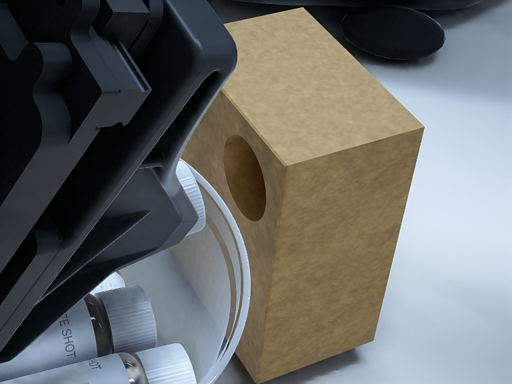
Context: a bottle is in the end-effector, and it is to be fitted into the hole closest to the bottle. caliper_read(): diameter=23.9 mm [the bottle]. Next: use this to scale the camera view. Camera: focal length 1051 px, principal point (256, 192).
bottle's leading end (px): (191, 194)
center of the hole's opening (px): (244, 178)
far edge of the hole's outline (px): (227, 182)
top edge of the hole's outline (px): (231, 134)
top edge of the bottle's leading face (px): (179, 159)
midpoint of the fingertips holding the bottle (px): (166, 191)
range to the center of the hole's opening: 30.5 cm
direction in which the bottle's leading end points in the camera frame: [0.89, -0.31, 0.34]

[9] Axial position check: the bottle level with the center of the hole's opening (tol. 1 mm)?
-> no
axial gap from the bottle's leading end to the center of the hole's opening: 17 mm
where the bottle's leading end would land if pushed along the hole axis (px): (242, 180)

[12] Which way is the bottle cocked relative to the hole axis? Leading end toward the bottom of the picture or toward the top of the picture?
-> up

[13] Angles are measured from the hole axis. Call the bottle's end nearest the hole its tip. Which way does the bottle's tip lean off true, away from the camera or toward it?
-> Toward

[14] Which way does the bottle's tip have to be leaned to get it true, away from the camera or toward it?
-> Away
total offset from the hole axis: 2 mm
